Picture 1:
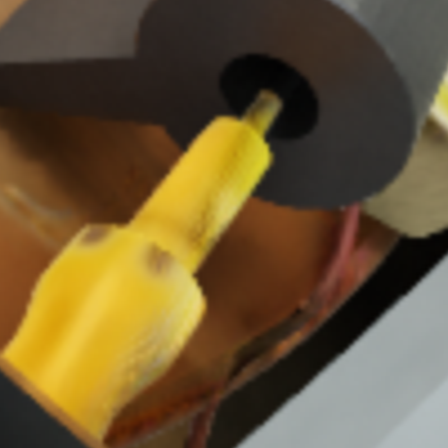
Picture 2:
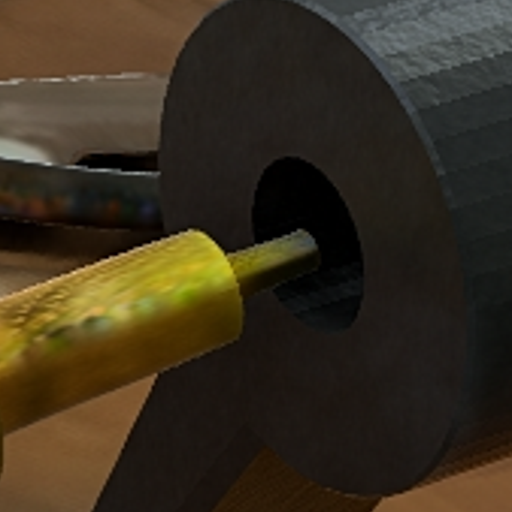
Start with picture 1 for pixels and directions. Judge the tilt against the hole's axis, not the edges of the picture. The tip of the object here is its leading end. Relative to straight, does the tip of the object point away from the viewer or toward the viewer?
toward
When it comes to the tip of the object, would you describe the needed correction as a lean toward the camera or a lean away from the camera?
Away
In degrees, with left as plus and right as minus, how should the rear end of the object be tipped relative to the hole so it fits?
-3°
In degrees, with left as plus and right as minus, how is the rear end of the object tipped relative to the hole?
+3°
